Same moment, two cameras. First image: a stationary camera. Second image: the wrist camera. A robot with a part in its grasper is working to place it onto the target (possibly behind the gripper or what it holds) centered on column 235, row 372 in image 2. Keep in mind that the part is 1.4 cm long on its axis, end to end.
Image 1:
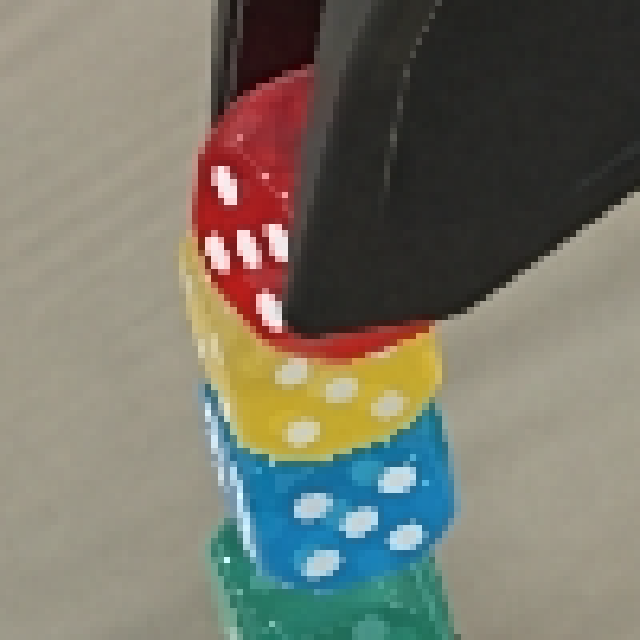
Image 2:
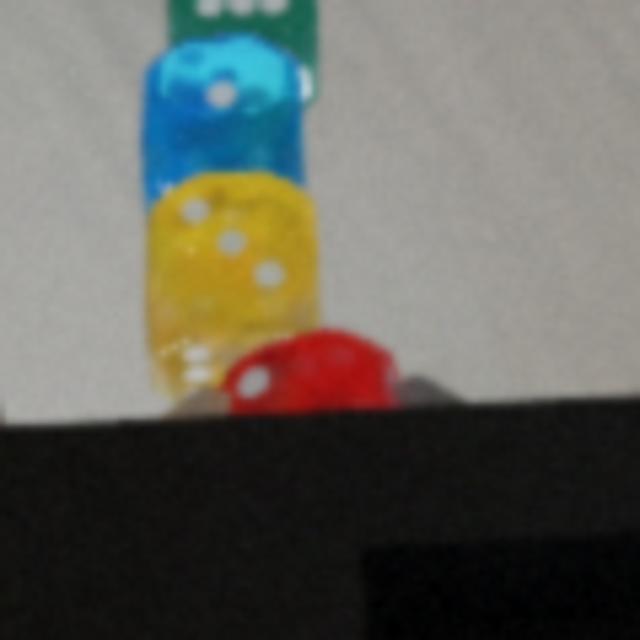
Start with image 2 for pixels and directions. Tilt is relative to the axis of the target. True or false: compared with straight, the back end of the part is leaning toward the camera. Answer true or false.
true
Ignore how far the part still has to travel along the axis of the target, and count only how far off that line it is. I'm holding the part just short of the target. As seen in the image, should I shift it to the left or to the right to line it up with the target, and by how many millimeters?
To the left, 6.4 mm
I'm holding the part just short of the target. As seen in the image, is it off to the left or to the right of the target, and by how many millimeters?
To the right, 6.4 mm
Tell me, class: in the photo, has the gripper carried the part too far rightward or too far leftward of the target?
It has carried it too far rightward.
